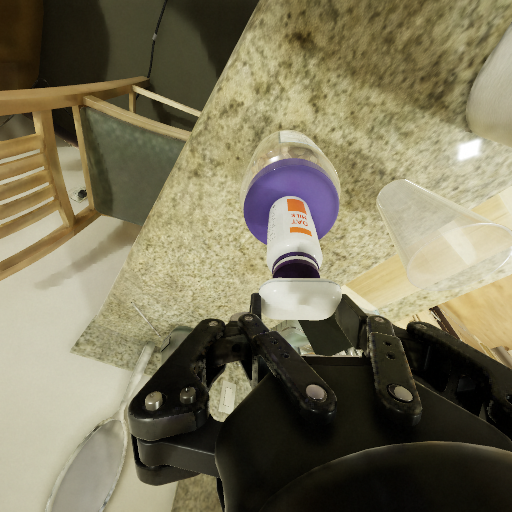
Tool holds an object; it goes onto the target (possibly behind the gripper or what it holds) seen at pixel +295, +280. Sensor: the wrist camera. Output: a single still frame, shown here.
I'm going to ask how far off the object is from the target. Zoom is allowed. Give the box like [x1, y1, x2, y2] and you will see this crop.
[250, 240, 360, 350]
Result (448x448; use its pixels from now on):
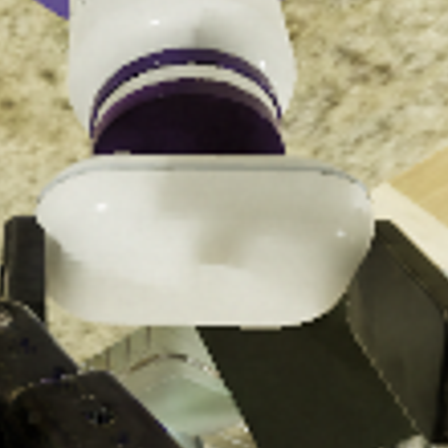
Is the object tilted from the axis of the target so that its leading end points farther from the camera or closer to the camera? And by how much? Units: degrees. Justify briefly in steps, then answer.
If it were straight, the object would be seen about 50° from end-on
It's seen about 58° from end-on
Its rear end leans 58 - 50 = 8° farther from the camera, so its leading end points closer to the camera
Answer: 8° closer
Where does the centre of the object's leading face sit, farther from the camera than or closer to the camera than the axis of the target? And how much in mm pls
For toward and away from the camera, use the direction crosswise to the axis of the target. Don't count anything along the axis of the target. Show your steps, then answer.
Leading end at (191, 202), target at (186, 165)
Gap along the axis ≈ 9.6 mm
Pushed straight on, it lands at (187, 165)
Its miss has a component of 0.0 px closer to the camera
Scale that way ≈ 3.42 px/mm
Offset = 0.0 / 3.42 = 0.0 mm
Answer: 0.0 mm
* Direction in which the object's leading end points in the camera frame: [0.03, -0.76, 0.65]
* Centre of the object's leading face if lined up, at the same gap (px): (190, 202)
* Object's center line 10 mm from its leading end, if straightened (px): (196, 243)
